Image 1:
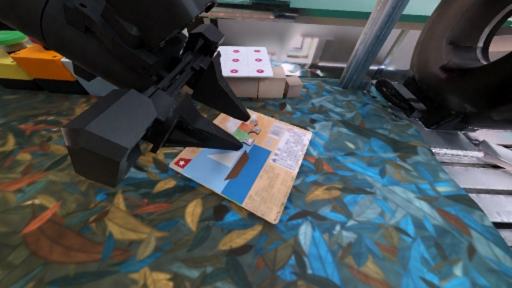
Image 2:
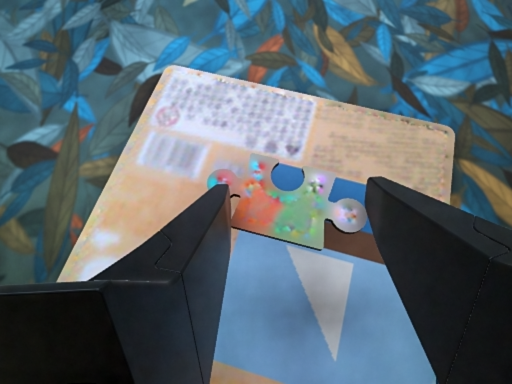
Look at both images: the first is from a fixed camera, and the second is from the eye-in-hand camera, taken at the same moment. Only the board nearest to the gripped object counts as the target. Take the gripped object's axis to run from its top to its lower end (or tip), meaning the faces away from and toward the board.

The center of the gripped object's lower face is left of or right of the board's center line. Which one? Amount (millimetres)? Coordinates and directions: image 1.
left, 2.4 mm

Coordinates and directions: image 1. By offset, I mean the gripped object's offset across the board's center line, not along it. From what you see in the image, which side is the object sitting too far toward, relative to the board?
The left

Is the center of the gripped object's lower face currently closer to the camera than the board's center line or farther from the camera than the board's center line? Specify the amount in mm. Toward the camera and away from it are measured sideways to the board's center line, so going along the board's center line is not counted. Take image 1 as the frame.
closer, 6.1 mm

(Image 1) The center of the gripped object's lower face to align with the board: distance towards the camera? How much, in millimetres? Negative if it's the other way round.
-6.1

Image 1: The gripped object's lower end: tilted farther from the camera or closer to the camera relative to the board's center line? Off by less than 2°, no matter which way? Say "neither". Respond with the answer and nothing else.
neither
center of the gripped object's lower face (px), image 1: [246, 134]
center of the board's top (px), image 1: [247, 147]
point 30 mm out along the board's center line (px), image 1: [248, 132]
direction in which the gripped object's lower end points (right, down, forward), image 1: [-0.01, 0.64, 0.77]
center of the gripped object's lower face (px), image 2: [284, 201]
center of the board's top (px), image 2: [264, 229]
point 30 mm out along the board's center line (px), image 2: [265, 201]
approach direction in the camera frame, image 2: [0.01, 0.40, 0.91]
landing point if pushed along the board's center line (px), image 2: [279, 231]
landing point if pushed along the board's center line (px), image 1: [246, 150]
